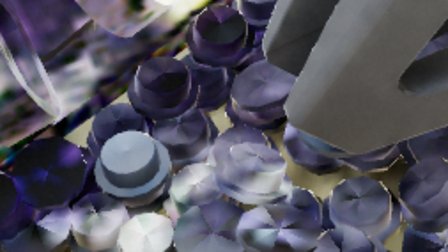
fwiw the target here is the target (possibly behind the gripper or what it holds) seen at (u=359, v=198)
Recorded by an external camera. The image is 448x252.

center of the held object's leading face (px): (341, 123)
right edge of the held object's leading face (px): (386, 120)
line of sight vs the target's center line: 37 deg
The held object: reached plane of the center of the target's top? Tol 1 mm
no
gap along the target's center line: 18.4 mm
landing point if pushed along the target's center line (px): (349, 199)
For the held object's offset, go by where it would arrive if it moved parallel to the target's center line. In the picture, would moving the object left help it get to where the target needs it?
No
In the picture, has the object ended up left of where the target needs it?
Yes
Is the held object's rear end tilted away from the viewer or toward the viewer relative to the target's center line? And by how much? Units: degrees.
0 deg
